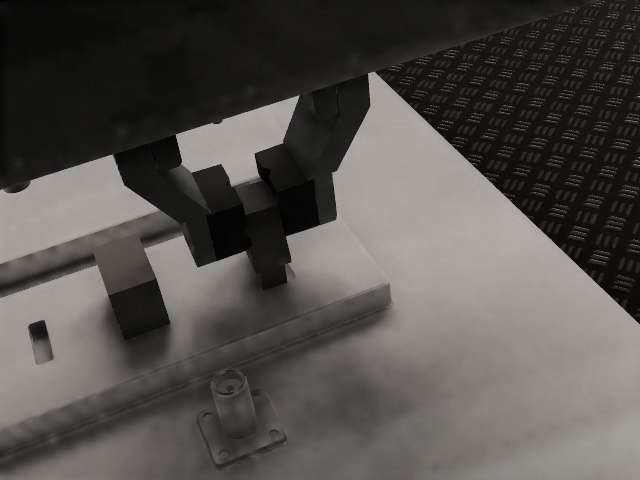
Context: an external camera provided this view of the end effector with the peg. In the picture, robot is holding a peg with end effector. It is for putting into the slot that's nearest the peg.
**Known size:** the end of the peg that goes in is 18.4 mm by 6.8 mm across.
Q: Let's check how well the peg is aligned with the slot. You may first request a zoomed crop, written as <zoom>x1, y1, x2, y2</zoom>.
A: <zoom>180, 160, 360, 340</zoom>
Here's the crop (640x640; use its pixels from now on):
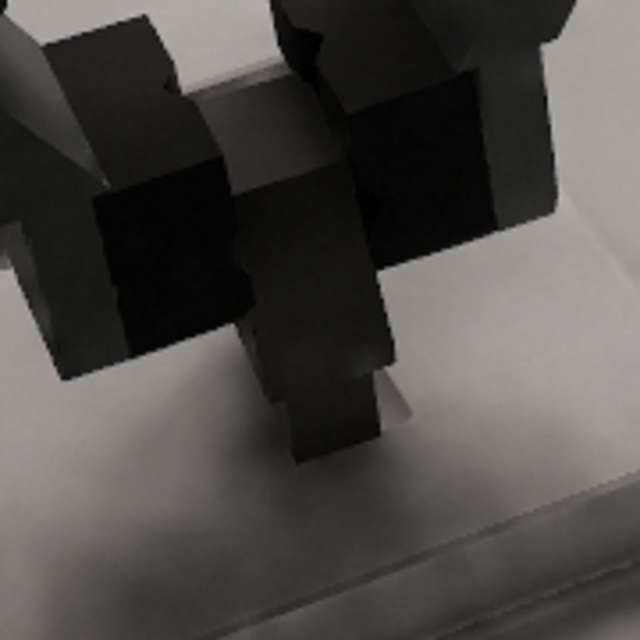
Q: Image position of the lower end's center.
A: (300, 363)
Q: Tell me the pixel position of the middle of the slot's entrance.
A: (323, 360)
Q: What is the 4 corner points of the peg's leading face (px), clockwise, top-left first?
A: (222, 293), (304, 267), (382, 436), (296, 465)
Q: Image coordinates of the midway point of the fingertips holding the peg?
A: (284, 259)
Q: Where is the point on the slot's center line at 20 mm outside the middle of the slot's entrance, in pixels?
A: (281, 155)
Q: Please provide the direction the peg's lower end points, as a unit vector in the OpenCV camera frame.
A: [0.06, 0.66, 0.75]
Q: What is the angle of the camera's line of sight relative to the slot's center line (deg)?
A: 50.4
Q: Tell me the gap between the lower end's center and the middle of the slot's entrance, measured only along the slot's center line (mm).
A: 1.9
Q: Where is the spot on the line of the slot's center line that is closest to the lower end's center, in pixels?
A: (319, 341)
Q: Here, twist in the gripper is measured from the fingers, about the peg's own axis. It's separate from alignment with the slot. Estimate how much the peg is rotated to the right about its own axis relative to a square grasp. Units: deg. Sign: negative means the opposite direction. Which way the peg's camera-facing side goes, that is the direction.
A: -1.6
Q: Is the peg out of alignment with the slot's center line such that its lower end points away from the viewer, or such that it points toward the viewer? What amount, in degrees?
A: 10.3 deg away
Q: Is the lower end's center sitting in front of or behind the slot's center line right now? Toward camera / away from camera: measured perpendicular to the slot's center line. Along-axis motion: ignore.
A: in front
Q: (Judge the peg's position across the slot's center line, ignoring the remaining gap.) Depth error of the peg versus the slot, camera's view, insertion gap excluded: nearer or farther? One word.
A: nearer
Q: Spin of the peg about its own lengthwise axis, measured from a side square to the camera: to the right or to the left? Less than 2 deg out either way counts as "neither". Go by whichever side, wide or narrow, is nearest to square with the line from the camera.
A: right
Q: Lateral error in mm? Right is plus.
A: -1.8 mm
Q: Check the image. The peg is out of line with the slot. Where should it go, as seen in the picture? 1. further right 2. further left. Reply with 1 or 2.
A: 1
